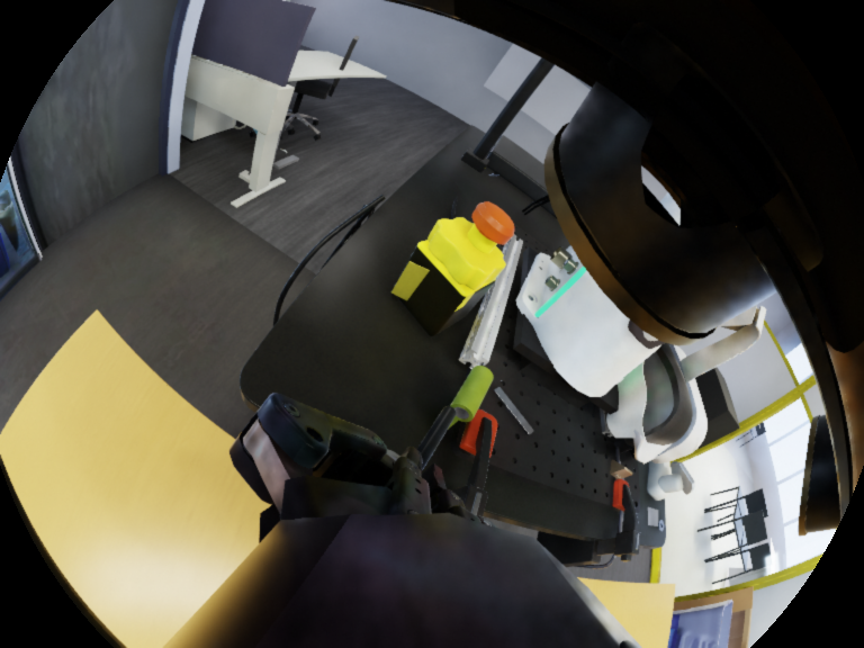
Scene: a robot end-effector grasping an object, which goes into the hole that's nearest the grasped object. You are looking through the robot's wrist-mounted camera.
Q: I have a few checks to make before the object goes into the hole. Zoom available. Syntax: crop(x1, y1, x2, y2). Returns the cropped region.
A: crop(380, 350, 500, 470)
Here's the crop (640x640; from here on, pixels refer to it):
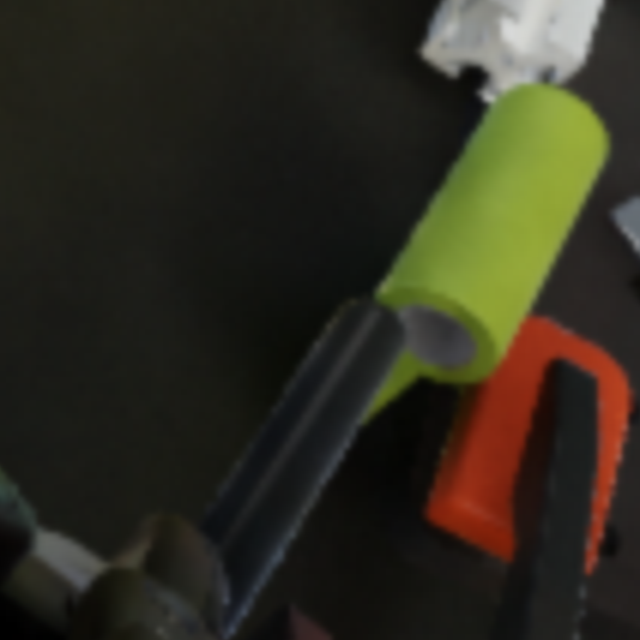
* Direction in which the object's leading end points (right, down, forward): [0.45, -0.50, 0.74]
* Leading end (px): (380, 316)
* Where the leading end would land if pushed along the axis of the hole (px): (389, 301)
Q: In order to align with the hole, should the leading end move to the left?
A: No
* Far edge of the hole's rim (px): (421, 356)
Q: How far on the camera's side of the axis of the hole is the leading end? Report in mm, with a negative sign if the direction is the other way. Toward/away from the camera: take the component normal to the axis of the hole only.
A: 2.0
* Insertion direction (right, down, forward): [0.46, -0.52, 0.72]
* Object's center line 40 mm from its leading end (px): (234, 546)
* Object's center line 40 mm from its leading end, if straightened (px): (233, 551)
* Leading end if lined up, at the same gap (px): (424, 351)
